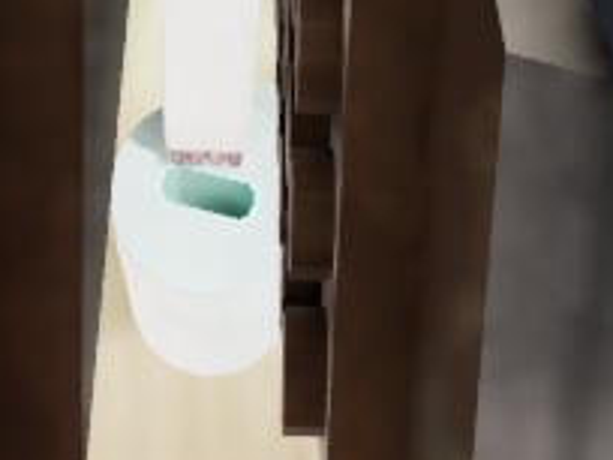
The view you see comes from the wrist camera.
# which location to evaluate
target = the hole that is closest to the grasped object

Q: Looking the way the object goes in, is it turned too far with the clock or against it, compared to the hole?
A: Against it
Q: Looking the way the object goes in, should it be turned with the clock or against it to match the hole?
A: With it
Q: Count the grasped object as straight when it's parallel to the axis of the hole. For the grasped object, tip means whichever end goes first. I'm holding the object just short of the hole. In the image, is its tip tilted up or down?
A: Down
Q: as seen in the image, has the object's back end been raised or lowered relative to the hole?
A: it's been raised.
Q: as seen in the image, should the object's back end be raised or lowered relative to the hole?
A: it should be lowered.
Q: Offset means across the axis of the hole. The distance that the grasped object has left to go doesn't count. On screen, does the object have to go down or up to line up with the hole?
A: Down
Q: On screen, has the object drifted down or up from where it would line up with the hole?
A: Up
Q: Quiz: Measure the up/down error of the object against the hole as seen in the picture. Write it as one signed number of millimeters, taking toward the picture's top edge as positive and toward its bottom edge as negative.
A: +2.1 mm
